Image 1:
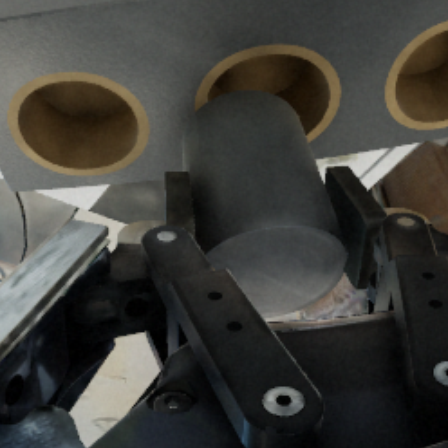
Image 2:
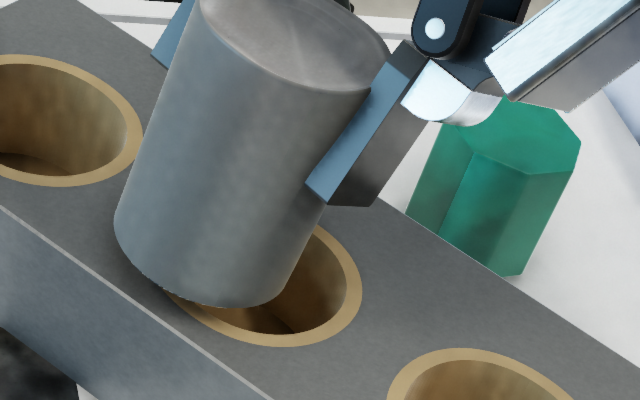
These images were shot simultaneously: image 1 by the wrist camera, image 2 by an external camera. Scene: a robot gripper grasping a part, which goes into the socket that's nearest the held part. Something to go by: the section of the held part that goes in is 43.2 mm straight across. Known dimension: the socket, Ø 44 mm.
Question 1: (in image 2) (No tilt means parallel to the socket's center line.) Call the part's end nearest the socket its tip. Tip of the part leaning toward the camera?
Yes
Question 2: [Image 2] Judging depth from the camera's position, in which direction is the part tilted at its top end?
Away from the camera's position
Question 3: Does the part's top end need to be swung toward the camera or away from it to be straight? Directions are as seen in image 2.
The top end needs to be swung toward the camera.
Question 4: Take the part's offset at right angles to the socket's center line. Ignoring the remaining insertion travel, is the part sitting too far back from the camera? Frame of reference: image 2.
No.
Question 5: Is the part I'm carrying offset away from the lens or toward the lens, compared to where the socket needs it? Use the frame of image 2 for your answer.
It's offset toward the lens.
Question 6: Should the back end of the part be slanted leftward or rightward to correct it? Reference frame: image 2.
It should be slanted leftward.
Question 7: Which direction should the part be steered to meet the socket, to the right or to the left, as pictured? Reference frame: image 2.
It should be steered to the right.
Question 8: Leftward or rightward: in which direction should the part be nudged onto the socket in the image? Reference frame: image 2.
Rightward
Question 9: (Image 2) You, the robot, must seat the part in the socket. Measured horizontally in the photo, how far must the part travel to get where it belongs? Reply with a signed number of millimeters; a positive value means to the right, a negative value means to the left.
+13.7 mm
